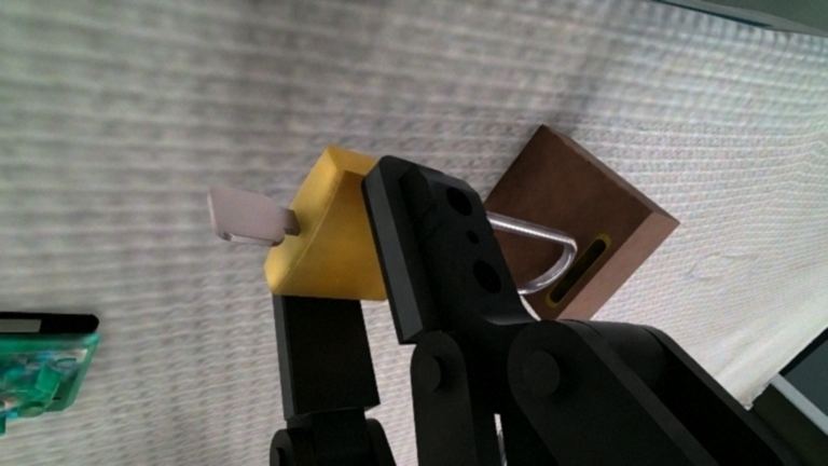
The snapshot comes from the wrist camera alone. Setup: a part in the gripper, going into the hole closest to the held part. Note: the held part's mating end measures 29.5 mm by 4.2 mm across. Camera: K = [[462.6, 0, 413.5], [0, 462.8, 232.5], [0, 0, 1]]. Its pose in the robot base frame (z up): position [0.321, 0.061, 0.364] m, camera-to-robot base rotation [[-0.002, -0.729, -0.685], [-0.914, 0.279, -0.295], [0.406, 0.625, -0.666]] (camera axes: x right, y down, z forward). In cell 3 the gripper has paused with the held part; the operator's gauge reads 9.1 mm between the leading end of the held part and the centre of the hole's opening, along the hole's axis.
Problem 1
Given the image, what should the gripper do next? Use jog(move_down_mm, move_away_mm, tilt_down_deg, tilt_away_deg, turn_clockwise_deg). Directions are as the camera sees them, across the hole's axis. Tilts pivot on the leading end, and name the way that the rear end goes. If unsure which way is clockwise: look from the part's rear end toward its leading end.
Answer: jog(0.1, 0.1, -1, 1, -3)
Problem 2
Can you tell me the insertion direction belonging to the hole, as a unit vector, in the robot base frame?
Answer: [-0.54, -0.84, 0.00]
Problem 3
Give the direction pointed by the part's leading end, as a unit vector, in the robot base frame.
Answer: [-0.54, -0.84, -0.02]
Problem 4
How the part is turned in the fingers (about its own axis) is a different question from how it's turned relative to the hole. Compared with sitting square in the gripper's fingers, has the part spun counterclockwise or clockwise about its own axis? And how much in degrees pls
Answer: Counterclockwise, 15°
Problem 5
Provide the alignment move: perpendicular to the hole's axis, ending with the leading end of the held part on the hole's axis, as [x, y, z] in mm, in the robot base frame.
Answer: [-0.1, 0.1, 0.0]
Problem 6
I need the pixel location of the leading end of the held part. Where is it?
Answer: [563, 269]
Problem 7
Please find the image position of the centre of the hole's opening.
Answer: [576, 271]
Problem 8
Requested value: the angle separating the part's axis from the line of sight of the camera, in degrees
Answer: 33°
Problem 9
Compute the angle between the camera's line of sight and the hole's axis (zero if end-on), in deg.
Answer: 32°
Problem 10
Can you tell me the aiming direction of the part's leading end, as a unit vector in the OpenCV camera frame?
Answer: [0.76, 0.15, 0.63]
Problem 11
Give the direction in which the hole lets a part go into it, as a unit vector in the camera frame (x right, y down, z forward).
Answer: [0.77, 0.16, 0.62]
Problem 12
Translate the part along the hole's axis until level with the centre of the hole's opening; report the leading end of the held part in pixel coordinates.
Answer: [576, 271]
